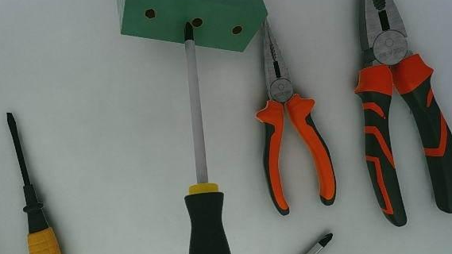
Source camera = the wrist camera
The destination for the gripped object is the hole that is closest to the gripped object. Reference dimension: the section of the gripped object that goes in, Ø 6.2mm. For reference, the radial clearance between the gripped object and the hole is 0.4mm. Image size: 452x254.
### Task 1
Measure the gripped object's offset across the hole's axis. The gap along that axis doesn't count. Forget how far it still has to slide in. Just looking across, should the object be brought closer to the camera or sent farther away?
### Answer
farther away
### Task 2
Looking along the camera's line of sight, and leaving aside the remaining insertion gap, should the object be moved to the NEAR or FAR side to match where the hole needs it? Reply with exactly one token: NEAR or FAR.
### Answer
FAR
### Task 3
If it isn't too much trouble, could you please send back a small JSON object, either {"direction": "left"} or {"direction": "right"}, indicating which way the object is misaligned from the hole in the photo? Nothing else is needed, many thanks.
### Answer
{"direction": "left"}
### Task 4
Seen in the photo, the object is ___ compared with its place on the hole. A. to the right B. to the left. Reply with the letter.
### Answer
B
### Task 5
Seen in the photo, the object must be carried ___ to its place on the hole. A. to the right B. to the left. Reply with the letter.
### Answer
A
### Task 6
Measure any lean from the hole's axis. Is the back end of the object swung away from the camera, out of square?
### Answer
Yes
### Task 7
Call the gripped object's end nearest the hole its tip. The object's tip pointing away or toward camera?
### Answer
toward
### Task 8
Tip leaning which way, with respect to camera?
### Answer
Toward the camera.
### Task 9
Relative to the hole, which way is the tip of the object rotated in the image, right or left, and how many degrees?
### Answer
Right, 7 degrees
